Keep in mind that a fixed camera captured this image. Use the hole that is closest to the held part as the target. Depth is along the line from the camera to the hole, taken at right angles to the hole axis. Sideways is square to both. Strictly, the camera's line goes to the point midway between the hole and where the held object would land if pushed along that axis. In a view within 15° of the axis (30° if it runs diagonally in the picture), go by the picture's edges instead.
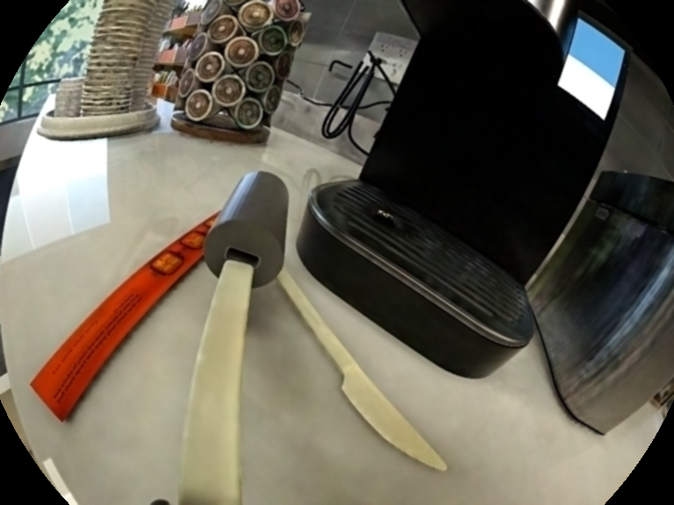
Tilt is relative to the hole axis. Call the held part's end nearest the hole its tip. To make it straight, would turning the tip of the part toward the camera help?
Yes

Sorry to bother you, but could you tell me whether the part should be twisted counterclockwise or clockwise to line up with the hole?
Clockwise
